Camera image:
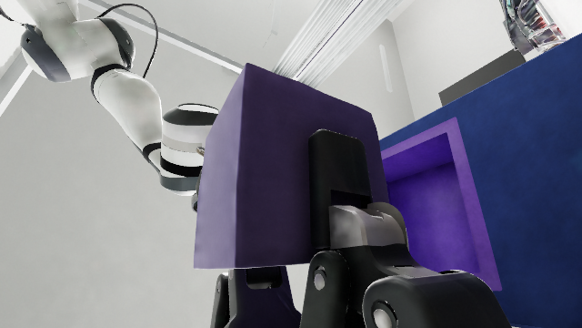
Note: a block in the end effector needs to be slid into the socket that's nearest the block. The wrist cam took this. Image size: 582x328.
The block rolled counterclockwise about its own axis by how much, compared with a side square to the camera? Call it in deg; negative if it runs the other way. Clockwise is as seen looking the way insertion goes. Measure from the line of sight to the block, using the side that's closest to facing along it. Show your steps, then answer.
Across its leading end, its midline runs from [331, 139] to [346, 259]
Square to the camera, that would run from [344, 133] to [331, 256]
So it's rolled about 19° counterclockwise
So: +19

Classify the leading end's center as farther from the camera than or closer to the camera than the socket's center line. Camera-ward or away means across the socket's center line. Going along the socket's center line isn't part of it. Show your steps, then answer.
Leading end at [338, 193], socket at [401, 208]
Gap along the axis ≈ 34.6 mm
Pushed straight in, it lands at [384, 206]
Its miss has a component of 16.2 px farther from the camera
Scale that way ≈ 1.56 px/mm
Offset = 16.2 / 1.56 = 10.4 mm
So: farther

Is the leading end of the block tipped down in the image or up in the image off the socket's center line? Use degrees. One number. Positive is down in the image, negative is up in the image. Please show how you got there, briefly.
Leading end at [338, 193]
50 mm back along its center line: [243, 181]
If it were straight, that would be at [244, 167]
The difference has a component of 13.8 px down in the image
At about 2.48 px/mm, that's 13.8 / 2.48 = 5.6 mm
Its back end leans asin(5.6 / 50) = 6° that way, so its leading end points up in the image
So: -6

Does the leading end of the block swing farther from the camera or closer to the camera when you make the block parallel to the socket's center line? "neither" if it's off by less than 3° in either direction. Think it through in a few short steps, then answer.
If it were straight, the block would be seen about 51° from end-on
It's seen about 49° from end-on
Its back end leans 51 - 49 = 2° closer to the camera, so its leading end points farther from the camera
So: neither

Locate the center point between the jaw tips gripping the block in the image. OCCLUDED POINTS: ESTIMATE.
[288, 160]

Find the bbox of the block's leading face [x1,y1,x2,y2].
[301, 111, 404, 261]

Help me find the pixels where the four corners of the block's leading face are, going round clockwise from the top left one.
[301, 158], [373, 111], [404, 257], [309, 261]

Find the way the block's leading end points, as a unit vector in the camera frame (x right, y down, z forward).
[0.86, 0.15, 0.49]

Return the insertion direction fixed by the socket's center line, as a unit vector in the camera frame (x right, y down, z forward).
[0.85, 0.27, 0.45]

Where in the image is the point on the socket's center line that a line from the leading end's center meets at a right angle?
[353, 194]
